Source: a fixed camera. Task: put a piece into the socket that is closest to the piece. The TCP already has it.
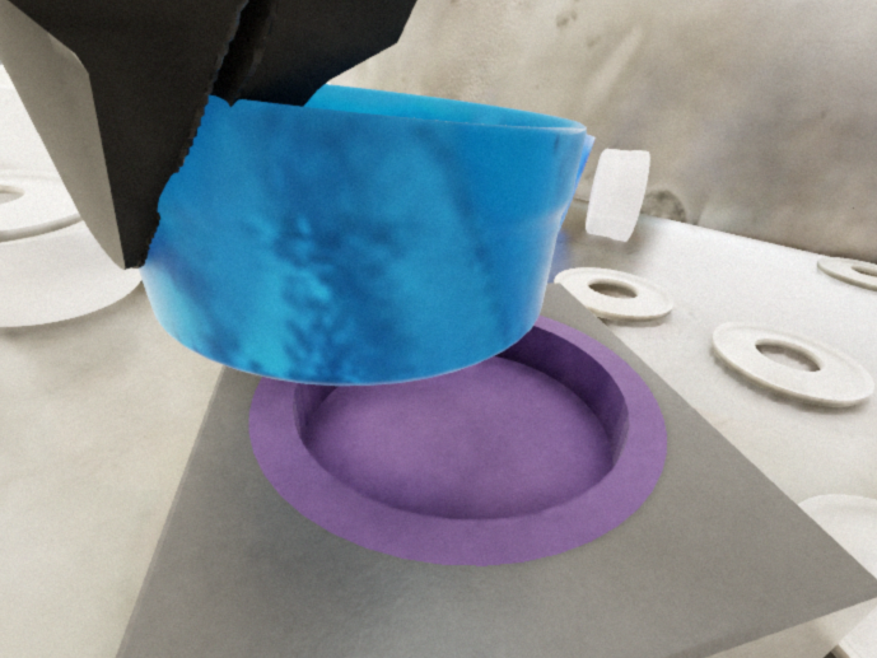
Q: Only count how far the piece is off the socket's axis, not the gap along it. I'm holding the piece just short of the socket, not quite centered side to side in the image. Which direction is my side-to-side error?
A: Leftward.
